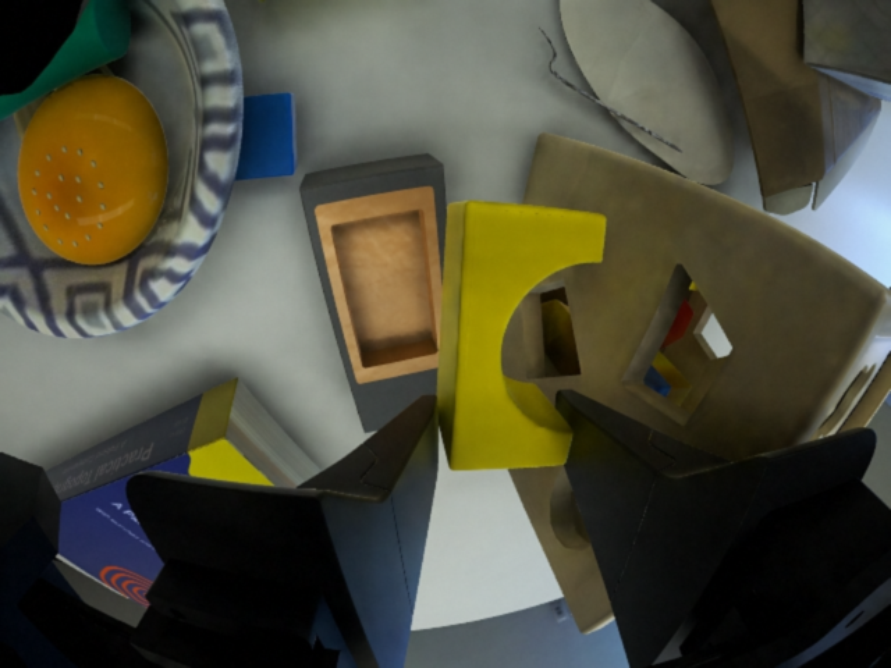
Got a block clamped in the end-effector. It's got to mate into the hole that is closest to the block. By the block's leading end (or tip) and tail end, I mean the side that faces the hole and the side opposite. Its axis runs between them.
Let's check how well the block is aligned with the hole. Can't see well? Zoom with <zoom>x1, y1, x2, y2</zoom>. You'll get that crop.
<zoom>230, 20, 700, 490</zoom>
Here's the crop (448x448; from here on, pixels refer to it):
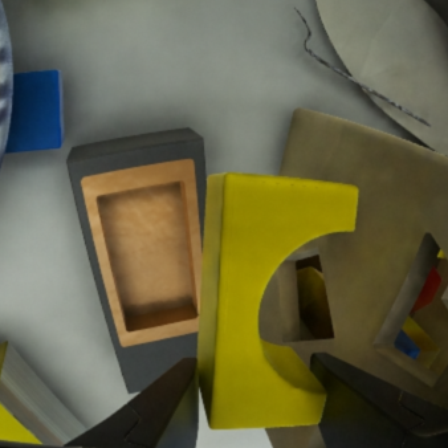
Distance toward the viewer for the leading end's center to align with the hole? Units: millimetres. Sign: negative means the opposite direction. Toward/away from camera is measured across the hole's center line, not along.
-6
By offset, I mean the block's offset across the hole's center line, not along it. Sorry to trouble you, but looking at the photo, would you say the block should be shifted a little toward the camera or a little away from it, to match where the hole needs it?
away
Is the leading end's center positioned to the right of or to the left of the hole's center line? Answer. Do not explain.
right
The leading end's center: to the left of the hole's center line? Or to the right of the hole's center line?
right
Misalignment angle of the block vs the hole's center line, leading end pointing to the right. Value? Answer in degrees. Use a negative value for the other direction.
+1
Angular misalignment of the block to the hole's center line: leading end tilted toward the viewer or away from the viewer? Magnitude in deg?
away, 18°
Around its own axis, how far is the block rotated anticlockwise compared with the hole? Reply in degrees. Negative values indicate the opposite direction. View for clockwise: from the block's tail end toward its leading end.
-11
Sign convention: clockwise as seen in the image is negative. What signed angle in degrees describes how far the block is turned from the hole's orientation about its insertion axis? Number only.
-11
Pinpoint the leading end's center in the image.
(251, 283)
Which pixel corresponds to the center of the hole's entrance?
(152, 263)
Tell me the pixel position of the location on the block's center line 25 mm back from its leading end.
(275, 312)
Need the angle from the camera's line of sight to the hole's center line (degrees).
29°
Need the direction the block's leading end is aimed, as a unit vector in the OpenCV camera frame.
[-0.11, -0.31, 0.94]
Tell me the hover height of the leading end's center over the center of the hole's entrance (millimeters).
44 mm
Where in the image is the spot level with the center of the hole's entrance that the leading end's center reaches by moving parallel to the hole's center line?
(212, 223)
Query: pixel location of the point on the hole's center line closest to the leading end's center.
(170, 334)
